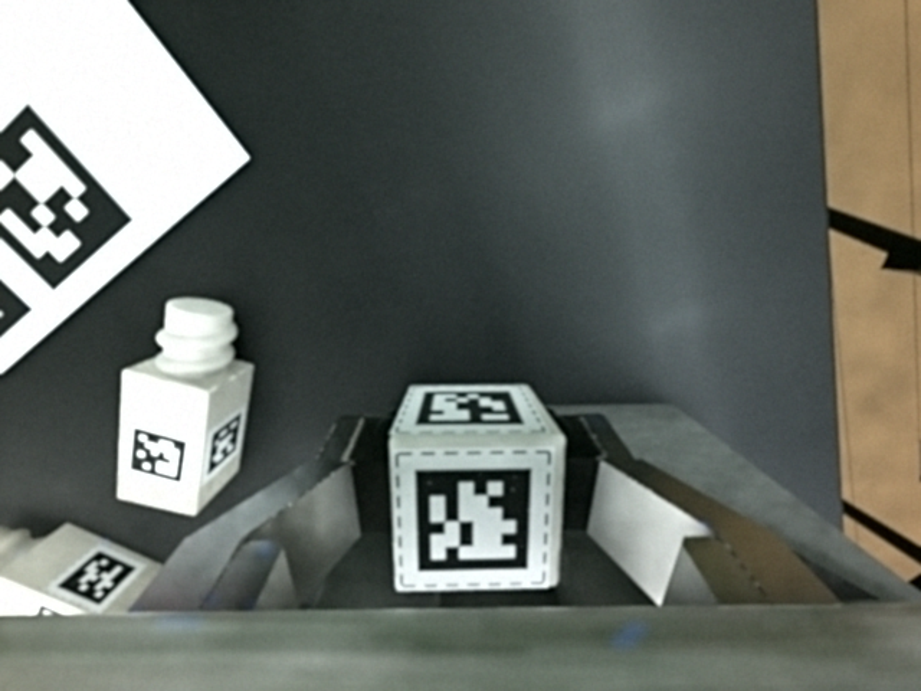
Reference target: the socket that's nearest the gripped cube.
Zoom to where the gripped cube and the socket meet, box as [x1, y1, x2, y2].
[260, 221, 730, 691]
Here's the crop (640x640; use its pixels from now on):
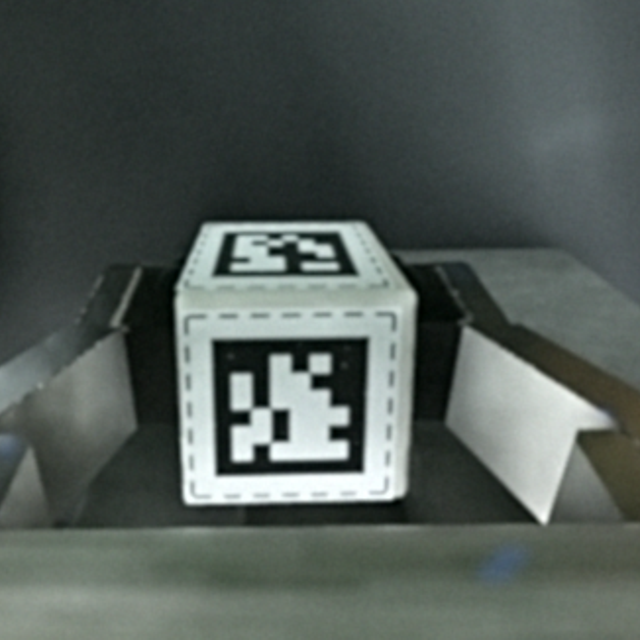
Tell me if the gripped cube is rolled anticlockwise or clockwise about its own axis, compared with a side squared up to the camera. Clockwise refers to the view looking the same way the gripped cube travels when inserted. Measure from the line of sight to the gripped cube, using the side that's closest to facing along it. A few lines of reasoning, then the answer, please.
Across its leading end, its midline runs from [196, 428] to [380, 424]
Square to the camera, that would run from [197, 424] to [381, 428]
So it's rolled about 3° anticlockwise
So: anticlockwise
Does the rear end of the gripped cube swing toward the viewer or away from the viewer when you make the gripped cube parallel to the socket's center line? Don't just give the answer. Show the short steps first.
If it were straight, the gripped cube would be seen about 46° from end-on
It's seen about 52° from end-on
Its rear end leans 52 - 46 = 6° away from the viewer, so its leading end points toward the viewer
So: toward
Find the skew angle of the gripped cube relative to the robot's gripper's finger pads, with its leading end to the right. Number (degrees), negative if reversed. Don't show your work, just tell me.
0
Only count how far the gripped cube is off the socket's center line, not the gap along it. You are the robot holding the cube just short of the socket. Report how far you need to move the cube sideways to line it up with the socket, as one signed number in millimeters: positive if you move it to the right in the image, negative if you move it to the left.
+7.2 mm
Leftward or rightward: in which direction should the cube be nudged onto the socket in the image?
Rightward
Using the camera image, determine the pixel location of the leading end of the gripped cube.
[288, 426]
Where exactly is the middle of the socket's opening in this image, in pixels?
[332, 479]
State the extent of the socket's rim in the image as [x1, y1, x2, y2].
[231, 406, 462, 585]
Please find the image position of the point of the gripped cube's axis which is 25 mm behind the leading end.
[289, 280]
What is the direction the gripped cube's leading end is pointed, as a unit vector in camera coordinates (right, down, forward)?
[0.00, 0.98, 0.18]
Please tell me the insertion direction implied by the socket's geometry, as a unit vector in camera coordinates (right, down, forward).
[0.01, 0.96, 0.28]
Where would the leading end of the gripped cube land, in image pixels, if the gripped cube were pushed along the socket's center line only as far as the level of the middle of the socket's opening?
[289, 478]
